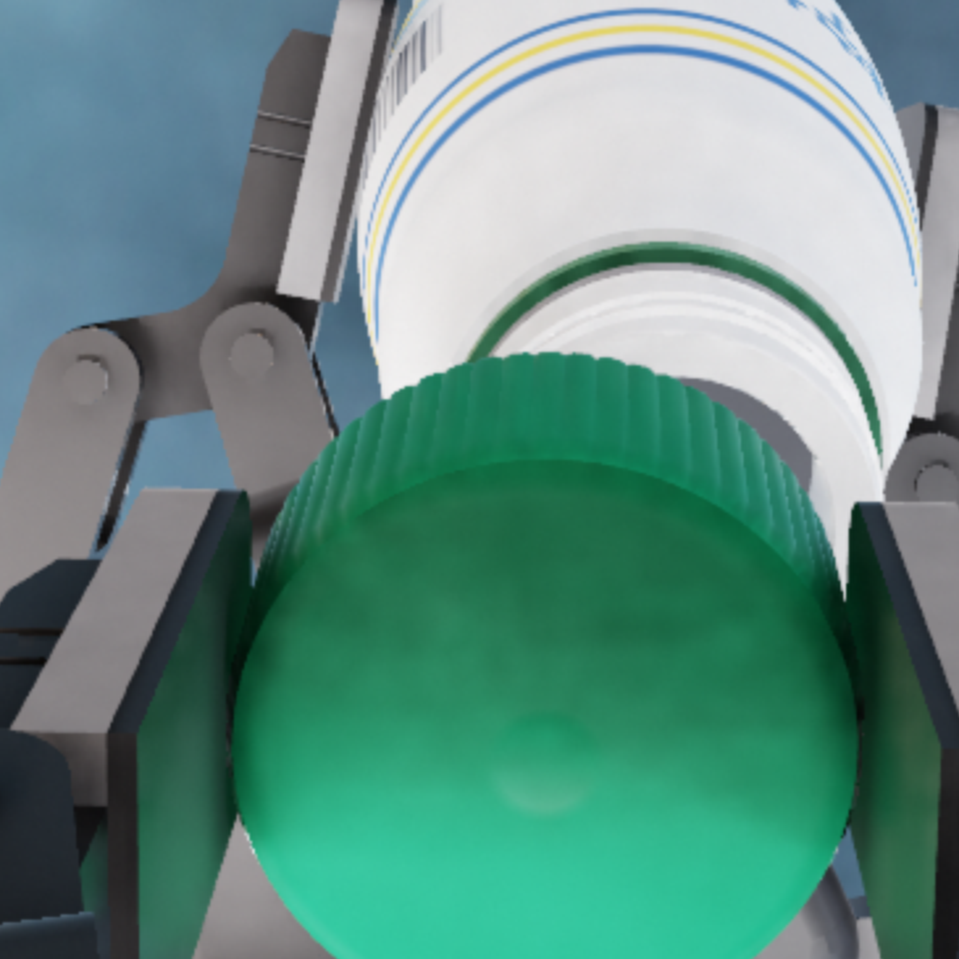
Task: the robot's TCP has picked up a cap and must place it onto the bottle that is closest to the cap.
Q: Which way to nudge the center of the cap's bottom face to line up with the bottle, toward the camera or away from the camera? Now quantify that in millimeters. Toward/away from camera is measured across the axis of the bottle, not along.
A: Away, 2.4 mm

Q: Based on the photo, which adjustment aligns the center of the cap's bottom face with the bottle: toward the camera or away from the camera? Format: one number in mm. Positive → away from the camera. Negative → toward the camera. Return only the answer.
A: 2.4

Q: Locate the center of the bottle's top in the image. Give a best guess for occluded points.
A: [671, 531]

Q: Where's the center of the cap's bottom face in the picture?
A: [548, 628]

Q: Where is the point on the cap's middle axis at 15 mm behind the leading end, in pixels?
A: [545, 740]

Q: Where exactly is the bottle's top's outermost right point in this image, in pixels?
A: [886, 519]

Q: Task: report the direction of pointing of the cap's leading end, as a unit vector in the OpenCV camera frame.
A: [-0.01, -0.19, 0.98]

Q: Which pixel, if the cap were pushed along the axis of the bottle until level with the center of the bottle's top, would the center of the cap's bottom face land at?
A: [549, 509]

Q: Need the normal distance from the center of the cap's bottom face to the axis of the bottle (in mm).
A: 9.9 mm
